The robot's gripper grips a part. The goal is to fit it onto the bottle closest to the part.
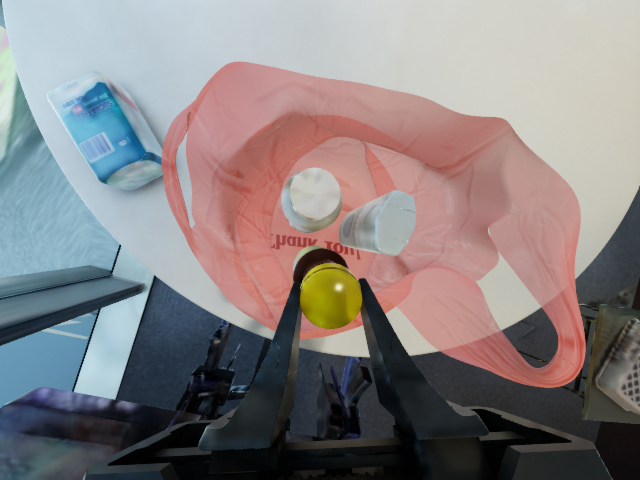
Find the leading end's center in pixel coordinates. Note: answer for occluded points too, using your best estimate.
(329, 290)

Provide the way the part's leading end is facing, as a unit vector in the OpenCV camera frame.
[-0.01, -0.16, 0.99]

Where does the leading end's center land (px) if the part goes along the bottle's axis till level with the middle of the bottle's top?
(327, 287)

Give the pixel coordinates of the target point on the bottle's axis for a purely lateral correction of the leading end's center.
(328, 287)

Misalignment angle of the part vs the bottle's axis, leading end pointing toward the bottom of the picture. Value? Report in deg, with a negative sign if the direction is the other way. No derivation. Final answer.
-8.6

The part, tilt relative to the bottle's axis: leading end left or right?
right

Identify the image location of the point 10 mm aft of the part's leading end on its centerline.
(330, 297)

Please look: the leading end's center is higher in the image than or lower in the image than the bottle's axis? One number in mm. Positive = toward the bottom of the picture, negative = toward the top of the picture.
2.5

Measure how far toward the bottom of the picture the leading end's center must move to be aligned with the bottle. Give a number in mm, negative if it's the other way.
-2.5

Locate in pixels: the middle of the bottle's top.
(326, 283)

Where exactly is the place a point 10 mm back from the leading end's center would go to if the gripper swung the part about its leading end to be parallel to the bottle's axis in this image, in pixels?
(332, 295)
